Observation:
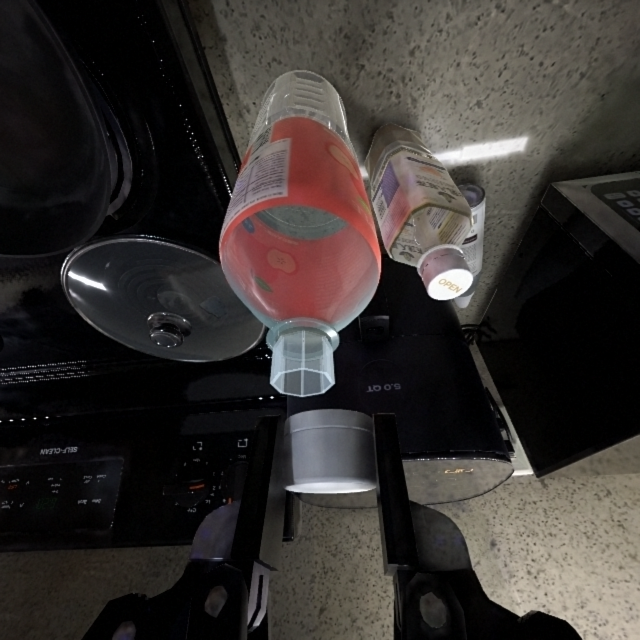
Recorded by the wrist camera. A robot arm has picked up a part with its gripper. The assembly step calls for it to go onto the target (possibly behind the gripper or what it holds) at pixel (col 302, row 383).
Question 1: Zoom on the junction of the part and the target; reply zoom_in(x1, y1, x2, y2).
zoom_in(230, 300, 450, 520)
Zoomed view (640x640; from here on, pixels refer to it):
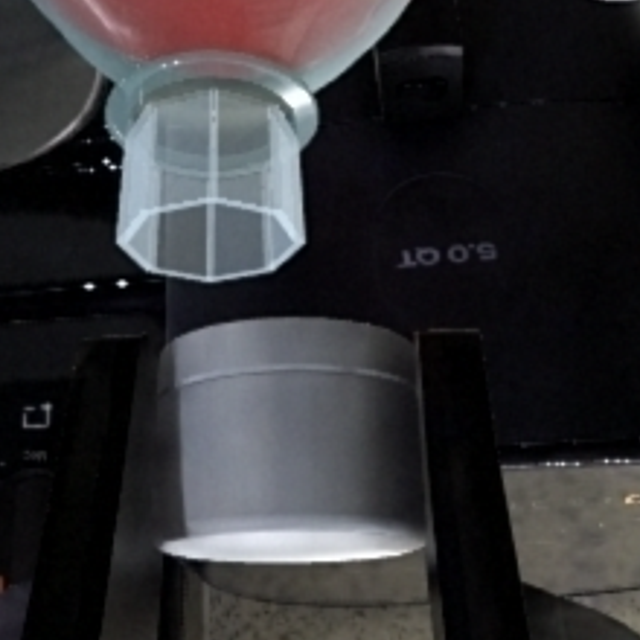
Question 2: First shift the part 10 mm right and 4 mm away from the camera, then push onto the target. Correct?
No. That move goes the wrong way. Swing the part's rear end 2° toward the camera, pivoting on its leading end. Shift the part 10 mm left and 4 mm away from the camera. Then guide it straight on.
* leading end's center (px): (288, 357)
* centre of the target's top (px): (211, 243)
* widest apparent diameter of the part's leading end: 258 px
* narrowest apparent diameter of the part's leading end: 77 px
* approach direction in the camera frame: [-0.03, -0.78, 0.62]
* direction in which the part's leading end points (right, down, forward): [-0.01, -0.81, 0.59]
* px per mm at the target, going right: 7.3
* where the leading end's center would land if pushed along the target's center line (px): (282, 228)
